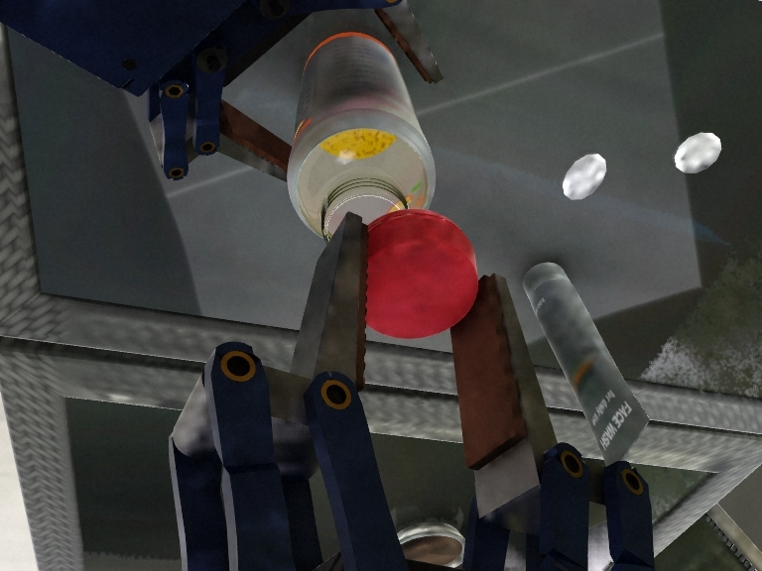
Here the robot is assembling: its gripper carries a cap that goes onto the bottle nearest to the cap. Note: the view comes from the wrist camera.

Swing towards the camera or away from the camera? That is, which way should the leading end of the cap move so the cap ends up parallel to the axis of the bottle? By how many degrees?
Away, 1 deg
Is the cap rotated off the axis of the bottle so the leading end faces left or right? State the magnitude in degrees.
Right, 1 deg
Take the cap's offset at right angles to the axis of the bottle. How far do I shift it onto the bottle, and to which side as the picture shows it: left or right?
12.1 mm to the left
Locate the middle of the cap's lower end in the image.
[408, 258]
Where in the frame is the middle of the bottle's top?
[367, 231]
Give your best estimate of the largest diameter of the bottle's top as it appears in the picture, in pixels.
86 px
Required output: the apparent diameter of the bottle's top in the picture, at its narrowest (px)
73 px
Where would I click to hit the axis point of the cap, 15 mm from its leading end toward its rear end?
[413, 288]
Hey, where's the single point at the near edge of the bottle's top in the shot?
[360, 193]
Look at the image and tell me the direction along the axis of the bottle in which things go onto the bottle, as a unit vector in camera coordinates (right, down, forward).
[-0.08, -0.60, 0.79]
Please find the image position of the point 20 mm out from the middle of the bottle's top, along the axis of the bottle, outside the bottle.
[370, 264]
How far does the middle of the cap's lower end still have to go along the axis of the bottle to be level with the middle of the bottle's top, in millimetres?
20.5 mm
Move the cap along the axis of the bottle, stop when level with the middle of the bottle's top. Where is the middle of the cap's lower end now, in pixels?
[401, 224]
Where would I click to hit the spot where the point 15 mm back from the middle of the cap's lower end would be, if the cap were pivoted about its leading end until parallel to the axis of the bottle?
[414, 287]
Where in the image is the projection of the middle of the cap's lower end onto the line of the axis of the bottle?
[370, 265]
